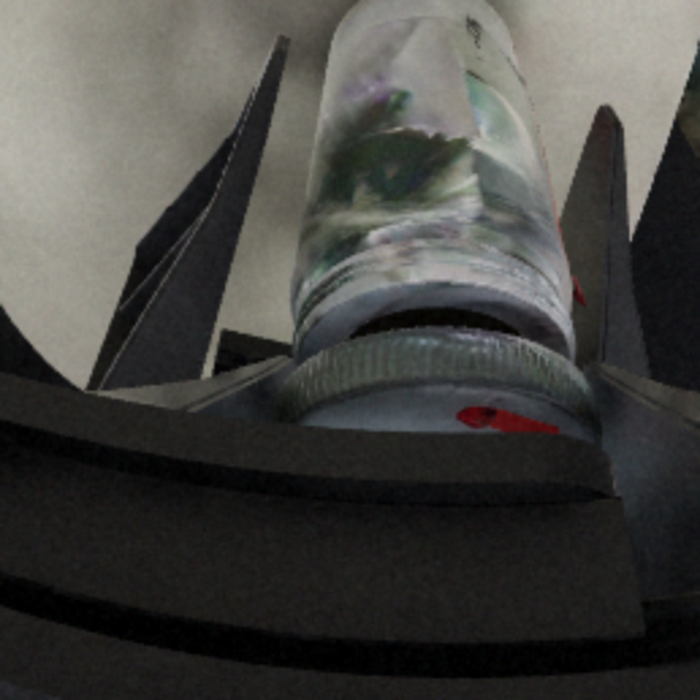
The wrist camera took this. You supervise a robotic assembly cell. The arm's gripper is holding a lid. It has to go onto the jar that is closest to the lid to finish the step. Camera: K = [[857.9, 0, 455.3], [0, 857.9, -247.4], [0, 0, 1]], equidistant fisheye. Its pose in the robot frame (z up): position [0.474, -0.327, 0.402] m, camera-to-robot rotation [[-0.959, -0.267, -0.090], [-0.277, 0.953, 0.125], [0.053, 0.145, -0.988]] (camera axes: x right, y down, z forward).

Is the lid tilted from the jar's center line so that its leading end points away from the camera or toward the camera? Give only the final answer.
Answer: toward
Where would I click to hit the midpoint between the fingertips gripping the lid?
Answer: (432, 382)
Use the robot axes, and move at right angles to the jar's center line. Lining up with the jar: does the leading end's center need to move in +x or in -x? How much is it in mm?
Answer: +x, 2.6 mm
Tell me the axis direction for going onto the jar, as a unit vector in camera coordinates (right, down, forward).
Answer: [-0.05, -0.14, 0.99]
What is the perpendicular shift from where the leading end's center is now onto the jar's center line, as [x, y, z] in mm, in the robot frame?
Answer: [2.6, -9.2, 0.0]
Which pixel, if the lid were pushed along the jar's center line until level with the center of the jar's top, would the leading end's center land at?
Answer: (434, 407)
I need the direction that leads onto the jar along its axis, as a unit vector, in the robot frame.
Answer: [0.00, 0.00, -1.00]
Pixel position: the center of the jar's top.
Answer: (434, 373)
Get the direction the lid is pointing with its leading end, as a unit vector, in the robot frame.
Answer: [0.00, -0.03, -1.00]
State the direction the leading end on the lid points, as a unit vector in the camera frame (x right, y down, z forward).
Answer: [-0.05, -0.18, 0.98]
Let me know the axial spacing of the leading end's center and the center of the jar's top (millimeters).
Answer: 3.0 mm
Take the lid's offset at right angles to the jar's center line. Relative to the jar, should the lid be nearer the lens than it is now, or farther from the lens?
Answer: Nearer
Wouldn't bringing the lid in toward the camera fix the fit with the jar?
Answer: Yes
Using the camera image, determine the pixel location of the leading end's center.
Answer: (435, 420)
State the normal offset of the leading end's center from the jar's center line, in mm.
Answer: 9.5 mm
